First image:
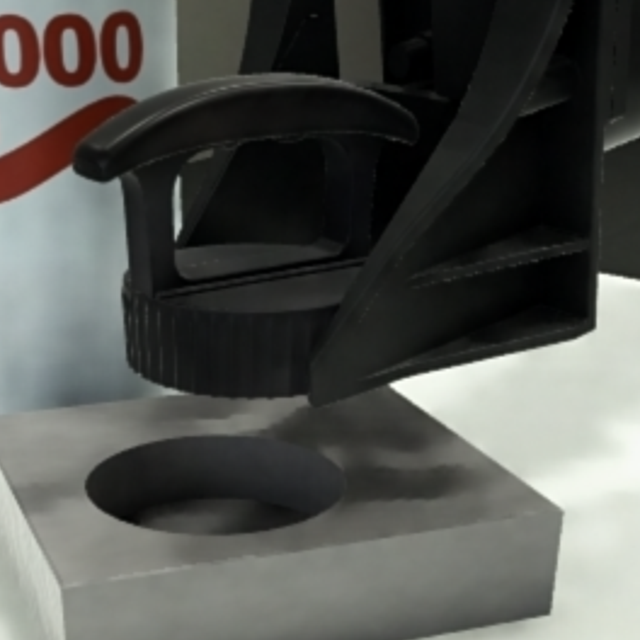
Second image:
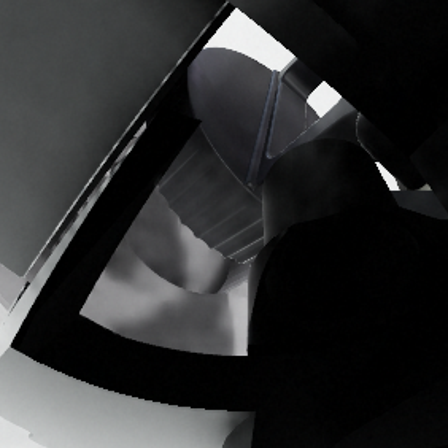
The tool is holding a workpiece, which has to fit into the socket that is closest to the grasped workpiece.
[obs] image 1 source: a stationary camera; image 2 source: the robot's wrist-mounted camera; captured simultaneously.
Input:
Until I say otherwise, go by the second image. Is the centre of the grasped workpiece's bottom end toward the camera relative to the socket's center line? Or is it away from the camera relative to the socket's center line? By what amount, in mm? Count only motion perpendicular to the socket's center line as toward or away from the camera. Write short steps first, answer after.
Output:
The second image: leading end at (235, 170), socket at (192, 206)
The first image: leading end at (253, 357), socket at (215, 480)
Let g be the gap along the axis, d the offset away from the second image's camera, and s the offset downward in the second image
s ≈ -0.4 mm
In the second image it looks 18.1 mm out along the axis: 0.73 g + 0.68 d = 18.1
In the first image it looks 10.6 mm across the axis (right is positive): -0.98 d - 0.19 s = 10.6
Solving: g = 34.8 mm, d = -10.7 mm
Answer: Toward, 10.7 mm
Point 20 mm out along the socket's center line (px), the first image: (214, 412)
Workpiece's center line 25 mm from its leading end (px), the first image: (253, 263)
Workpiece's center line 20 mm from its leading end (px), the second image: (278, 134)
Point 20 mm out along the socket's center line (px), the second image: (223, 182)
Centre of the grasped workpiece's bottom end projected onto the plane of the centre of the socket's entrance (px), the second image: (177, 217)
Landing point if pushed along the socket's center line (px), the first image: (253, 478)
